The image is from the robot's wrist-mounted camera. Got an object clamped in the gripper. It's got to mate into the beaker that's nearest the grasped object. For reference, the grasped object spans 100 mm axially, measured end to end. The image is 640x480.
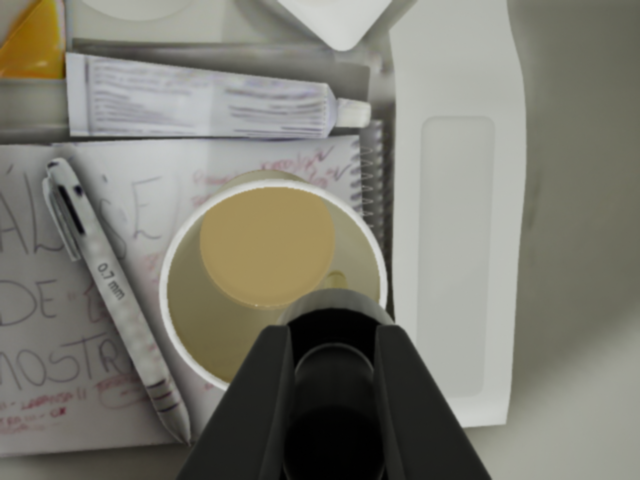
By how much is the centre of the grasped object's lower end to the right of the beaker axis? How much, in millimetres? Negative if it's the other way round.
17.9
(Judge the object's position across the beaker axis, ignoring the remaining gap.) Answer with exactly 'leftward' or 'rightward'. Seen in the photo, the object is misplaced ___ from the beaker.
rightward
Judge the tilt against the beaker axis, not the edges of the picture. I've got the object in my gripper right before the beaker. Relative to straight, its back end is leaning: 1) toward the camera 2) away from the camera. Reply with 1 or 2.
1
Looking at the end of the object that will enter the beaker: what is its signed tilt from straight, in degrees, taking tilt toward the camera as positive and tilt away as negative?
-5°
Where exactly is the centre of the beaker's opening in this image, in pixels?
[276, 294]
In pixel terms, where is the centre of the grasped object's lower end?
[335, 278]
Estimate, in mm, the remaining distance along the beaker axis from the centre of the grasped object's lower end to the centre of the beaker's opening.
0.9 mm
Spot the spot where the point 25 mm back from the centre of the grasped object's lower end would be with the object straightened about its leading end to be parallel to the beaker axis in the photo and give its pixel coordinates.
[351, 302]
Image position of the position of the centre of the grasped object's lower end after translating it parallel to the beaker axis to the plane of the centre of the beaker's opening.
[335, 277]
